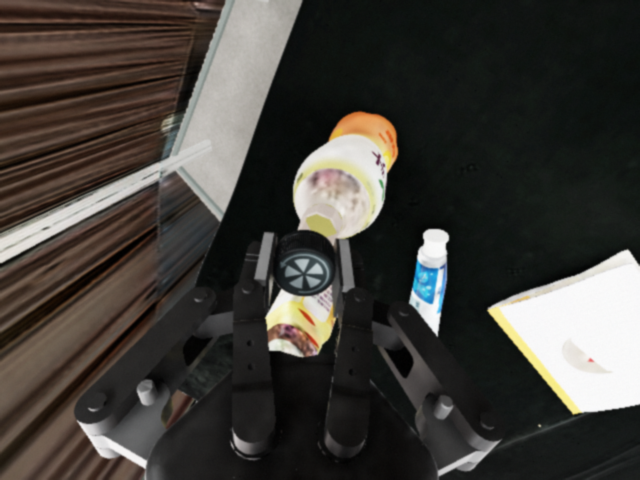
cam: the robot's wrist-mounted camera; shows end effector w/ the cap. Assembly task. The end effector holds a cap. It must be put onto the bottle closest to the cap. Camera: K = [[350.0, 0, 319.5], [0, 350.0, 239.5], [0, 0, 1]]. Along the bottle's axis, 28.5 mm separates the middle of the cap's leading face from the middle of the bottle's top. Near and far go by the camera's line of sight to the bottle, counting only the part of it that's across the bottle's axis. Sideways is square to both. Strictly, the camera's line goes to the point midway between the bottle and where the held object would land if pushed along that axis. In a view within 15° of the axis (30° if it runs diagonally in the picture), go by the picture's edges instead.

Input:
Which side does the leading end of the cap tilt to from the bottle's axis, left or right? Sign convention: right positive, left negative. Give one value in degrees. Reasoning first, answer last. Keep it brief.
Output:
Leading end at (304, 254)
10 mm back along its center line: (304, 266)
If it were straight, that would be at (299, 265)
The difference has a component of 5.0 px right
At about 1.97 px/mm, that's 5.0 / 1.97 = 2.5 mm
Its back end leans asin(2.5 / 10) = 14° that way, so its leading end points left
Final answer: -14

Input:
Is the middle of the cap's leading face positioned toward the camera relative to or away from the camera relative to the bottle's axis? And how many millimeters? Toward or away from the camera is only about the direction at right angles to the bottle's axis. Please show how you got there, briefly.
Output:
Leading end at (304, 254), bottle at (318, 231)
Gap along the axis ≈ 28.5 mm
Pushed straight on, it lands at (318, 229)
Its miss has a component of 2.0 px toward the camera
Scale that way ≈ 1.4 px/mm
Offset = 2.0 / 1.4 = 1.4 mm
Final answer: toward, 1.4 mm
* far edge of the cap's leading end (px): (293, 276)
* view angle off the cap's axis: 36°
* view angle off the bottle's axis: 33°
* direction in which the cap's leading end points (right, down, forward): [-0.01, -0.55, 0.84]
